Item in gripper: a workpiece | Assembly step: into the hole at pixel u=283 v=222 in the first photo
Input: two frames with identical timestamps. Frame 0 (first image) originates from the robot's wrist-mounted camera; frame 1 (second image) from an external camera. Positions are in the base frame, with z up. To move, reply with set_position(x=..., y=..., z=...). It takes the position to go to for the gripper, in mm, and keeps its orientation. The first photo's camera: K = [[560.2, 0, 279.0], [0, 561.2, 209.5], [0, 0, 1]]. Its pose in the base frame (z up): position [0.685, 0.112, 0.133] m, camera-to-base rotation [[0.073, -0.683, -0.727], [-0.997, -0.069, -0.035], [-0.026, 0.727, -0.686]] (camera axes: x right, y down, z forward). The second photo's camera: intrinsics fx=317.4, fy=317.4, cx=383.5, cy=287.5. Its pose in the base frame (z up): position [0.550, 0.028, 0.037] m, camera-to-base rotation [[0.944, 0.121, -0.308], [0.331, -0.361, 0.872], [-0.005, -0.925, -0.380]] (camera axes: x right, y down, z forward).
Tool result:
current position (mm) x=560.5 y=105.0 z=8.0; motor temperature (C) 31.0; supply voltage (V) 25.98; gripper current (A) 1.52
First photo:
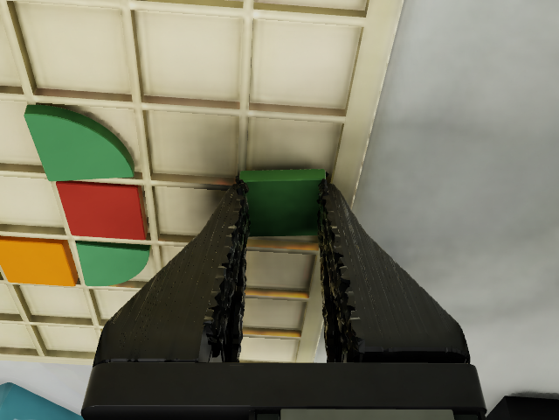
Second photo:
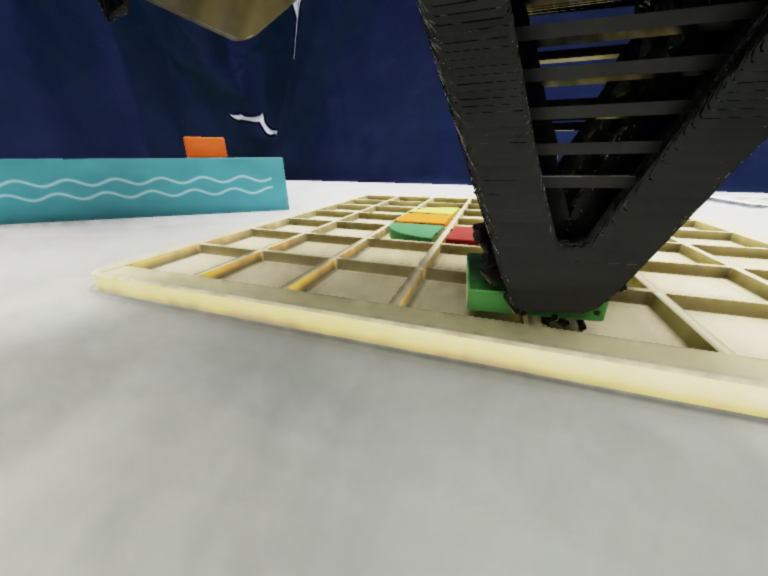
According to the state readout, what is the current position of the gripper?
x=560.5 y=105.0 z=8.0
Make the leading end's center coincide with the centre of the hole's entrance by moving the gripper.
set_position(x=547.6, y=104.0, z=6.6)
